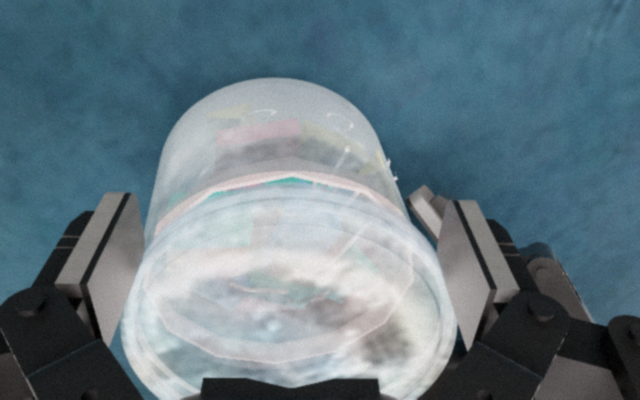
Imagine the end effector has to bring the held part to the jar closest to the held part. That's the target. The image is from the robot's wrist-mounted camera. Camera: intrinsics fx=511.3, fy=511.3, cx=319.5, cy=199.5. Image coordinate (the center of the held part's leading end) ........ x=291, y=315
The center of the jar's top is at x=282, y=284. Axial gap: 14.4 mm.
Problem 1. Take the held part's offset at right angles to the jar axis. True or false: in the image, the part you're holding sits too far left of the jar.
False
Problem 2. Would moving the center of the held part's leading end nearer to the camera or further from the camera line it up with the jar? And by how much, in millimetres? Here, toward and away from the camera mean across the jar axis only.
Further, 0.5 mm
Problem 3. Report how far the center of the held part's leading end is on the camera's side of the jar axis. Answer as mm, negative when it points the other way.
0.5
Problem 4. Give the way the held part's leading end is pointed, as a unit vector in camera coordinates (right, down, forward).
[-0.03, -0.56, 0.83]
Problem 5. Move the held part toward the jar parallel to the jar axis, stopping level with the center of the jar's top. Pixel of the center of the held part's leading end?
x=288, y=282
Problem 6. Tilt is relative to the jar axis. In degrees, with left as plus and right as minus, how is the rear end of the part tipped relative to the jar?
+5°
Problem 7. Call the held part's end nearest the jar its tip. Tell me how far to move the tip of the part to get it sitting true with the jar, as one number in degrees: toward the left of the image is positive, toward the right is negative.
5°
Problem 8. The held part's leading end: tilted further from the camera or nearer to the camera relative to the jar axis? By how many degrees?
Further, 5°
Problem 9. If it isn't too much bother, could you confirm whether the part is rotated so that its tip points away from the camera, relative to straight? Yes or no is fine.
Yes
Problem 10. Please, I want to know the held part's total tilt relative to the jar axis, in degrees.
7°
